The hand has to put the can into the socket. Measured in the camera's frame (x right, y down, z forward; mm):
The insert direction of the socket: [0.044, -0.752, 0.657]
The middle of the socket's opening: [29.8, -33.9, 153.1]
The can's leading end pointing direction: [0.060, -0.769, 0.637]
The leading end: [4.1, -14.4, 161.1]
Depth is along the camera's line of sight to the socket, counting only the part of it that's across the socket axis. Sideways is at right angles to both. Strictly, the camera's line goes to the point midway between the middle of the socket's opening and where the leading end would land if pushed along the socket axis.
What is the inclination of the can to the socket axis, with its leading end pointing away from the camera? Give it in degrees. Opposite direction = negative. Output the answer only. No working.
-1

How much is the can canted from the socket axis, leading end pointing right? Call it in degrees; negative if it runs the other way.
+1

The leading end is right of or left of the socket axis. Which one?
Left

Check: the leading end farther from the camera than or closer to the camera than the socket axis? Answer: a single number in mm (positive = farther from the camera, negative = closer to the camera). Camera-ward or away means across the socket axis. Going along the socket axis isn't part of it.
+15.9
